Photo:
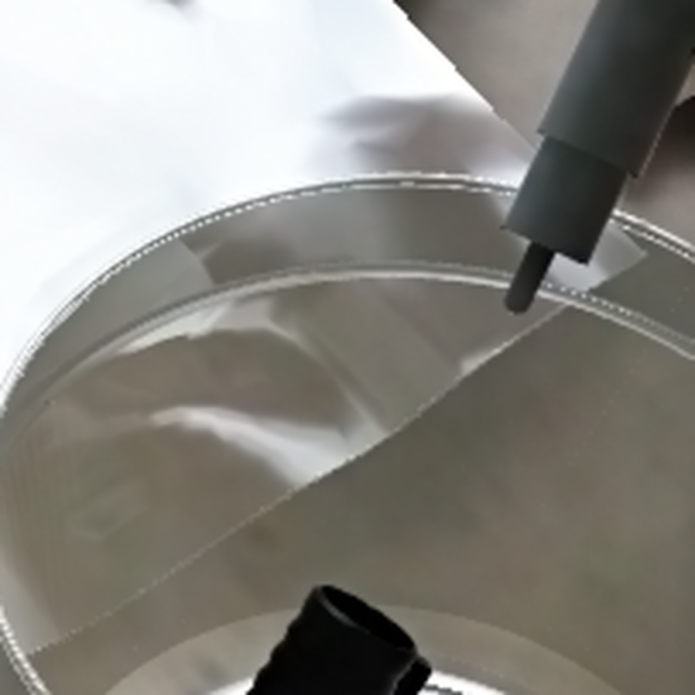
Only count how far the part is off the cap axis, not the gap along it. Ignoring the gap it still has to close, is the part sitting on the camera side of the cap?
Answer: Yes

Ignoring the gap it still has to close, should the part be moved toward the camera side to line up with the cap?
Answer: No

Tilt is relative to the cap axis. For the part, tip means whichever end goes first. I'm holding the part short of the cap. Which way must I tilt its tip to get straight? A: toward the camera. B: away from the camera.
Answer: B

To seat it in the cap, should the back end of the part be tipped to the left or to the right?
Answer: right

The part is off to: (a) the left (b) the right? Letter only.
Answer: a

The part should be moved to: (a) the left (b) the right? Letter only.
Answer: b
